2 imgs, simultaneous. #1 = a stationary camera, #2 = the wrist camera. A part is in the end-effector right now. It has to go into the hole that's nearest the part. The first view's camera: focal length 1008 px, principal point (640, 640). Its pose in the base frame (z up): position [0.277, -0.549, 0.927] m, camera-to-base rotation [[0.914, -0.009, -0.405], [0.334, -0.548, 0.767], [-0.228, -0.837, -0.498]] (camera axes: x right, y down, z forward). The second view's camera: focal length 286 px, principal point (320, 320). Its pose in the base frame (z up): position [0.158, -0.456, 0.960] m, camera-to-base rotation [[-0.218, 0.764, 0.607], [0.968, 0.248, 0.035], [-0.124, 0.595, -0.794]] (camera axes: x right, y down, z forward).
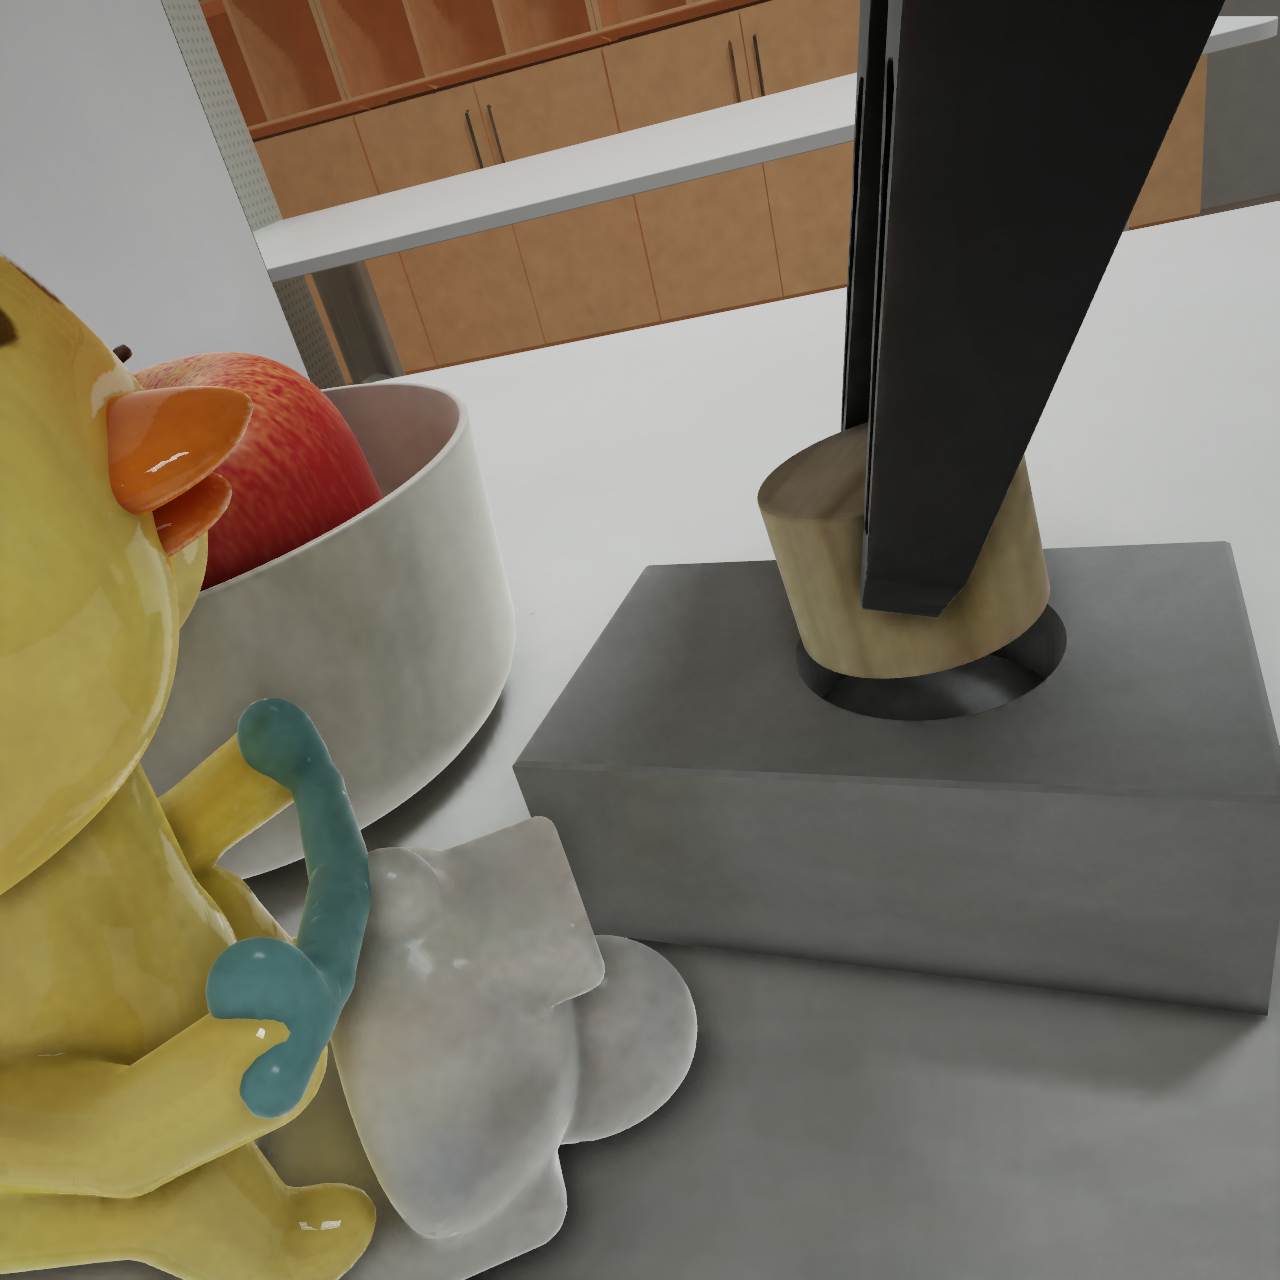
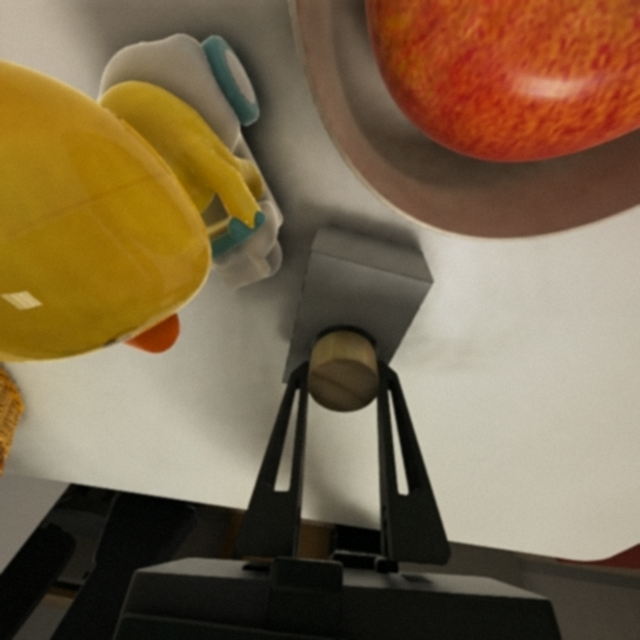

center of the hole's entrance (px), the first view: (925, 641)
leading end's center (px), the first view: (921, 611)
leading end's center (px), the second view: (343, 357)
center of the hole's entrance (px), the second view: (344, 351)
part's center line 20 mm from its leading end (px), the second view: (343, 385)
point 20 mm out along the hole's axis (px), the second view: (342, 380)
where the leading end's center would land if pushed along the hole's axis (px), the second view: (343, 350)
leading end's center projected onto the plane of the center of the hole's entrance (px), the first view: (924, 643)
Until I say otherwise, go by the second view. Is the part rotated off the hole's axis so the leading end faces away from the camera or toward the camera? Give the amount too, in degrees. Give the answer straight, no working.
away, 7°
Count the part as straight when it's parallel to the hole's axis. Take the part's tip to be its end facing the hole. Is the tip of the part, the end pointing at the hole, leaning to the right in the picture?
No
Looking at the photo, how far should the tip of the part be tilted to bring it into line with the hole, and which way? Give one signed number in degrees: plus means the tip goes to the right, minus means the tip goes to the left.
3°
